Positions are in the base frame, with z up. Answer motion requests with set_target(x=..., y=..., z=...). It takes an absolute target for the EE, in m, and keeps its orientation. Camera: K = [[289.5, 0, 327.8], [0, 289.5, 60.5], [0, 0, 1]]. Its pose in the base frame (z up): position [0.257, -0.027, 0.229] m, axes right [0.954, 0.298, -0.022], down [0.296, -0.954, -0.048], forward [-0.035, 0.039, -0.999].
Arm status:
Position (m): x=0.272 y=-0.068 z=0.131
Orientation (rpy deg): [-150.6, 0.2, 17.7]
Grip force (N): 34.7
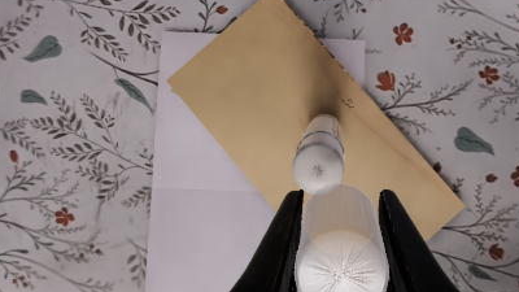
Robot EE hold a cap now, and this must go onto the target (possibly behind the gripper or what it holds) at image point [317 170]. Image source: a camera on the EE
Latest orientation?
[-150.6, 0.2, 17.7]
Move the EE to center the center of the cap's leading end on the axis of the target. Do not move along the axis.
set_target(x=0.261, y=-0.062, z=0.131)
